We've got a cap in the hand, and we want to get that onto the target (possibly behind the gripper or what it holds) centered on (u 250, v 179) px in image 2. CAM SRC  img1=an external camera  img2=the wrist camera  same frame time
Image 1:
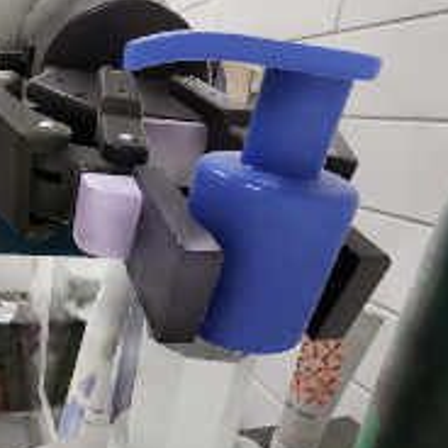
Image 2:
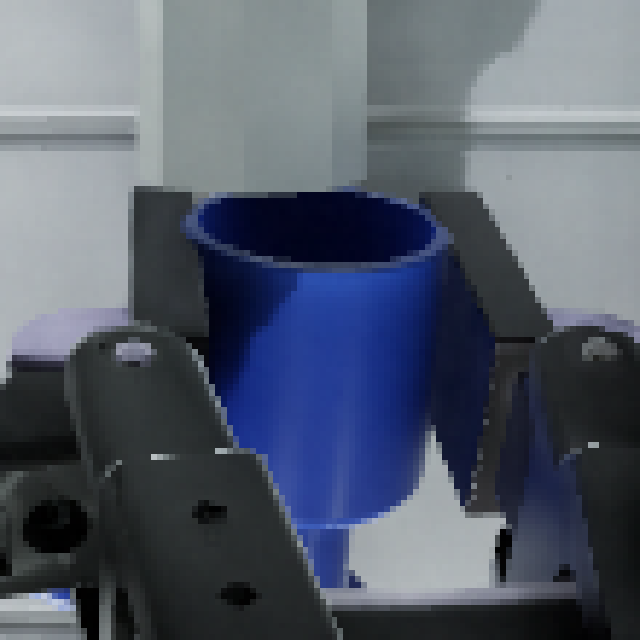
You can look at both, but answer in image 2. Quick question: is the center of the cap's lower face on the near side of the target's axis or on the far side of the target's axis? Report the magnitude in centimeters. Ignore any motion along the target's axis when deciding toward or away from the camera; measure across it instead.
near side, 0.05 cm
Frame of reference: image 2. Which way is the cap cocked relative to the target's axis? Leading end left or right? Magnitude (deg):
right, 3°
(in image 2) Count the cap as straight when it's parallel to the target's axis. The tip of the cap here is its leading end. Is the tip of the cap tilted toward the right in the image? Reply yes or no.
yes
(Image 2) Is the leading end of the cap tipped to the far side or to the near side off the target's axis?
near side
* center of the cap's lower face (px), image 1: (231, 311)
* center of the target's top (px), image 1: (199, 333)
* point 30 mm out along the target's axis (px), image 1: (229, 194)
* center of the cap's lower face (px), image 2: (317, 223)
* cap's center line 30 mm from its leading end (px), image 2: (298, 464)
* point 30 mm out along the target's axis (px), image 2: (246, 439)
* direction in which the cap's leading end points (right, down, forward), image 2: [0.03, -0.98, -0.21]
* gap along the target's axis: 0.48 cm
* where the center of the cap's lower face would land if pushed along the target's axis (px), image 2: (317, 180)
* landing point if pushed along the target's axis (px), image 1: (227, 330)
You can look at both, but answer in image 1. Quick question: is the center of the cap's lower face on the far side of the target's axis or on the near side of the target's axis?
far side
